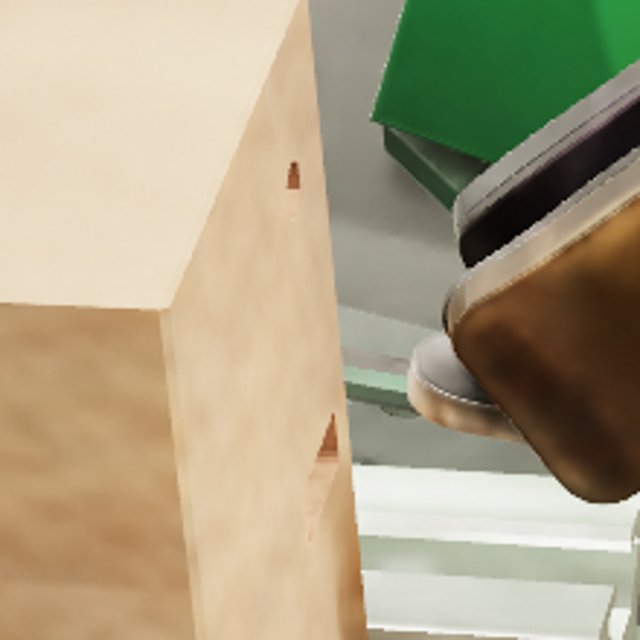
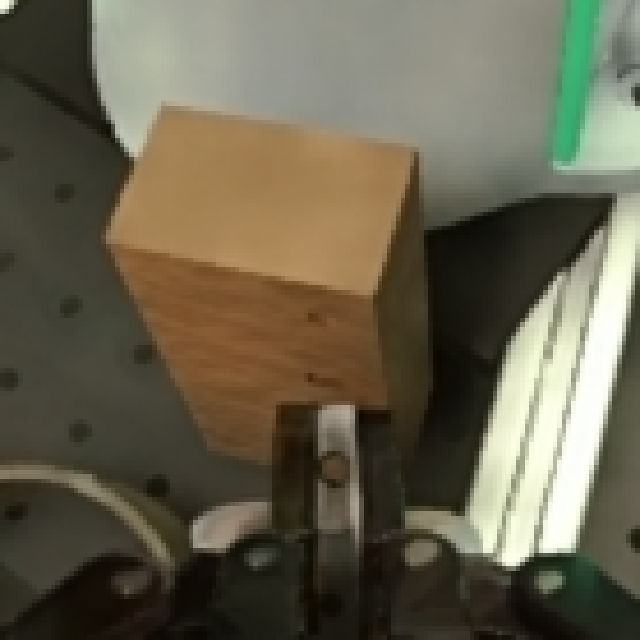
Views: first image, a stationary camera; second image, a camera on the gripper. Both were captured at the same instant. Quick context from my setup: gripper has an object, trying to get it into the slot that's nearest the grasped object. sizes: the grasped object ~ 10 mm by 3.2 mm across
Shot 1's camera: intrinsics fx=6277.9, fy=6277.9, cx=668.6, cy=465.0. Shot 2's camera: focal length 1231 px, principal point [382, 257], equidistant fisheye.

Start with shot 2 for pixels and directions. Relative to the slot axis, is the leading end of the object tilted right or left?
left
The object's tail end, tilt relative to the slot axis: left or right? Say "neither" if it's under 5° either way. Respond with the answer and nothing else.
right
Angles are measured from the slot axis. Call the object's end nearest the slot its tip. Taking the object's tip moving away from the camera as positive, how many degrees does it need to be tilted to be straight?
15°
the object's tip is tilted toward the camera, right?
yes
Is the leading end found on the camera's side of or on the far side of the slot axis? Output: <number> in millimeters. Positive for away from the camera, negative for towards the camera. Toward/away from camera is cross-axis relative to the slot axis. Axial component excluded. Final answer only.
-8.8
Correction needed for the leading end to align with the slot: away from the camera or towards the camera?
away
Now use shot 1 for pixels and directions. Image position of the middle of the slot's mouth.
[321, 477]
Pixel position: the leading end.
[409, 372]
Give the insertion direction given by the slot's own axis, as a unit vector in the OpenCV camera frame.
[-0.99, -0.05, 0.16]
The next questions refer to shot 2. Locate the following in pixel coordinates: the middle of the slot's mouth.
[337, 384]
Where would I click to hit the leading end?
[337, 404]
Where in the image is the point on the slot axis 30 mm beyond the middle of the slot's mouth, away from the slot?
[293, 531]
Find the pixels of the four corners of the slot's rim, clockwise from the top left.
[305, 372], [366, 385], [368, 396], [308, 383]
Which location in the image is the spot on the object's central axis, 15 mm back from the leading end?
[334, 487]
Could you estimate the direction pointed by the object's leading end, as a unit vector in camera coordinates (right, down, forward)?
[0.03, -0.98, 0.22]
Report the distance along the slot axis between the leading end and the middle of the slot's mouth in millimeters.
7.2 mm
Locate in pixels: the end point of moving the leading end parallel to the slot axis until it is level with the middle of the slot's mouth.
[347, 369]
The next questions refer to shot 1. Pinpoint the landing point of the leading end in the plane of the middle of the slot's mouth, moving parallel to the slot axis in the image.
[320, 368]
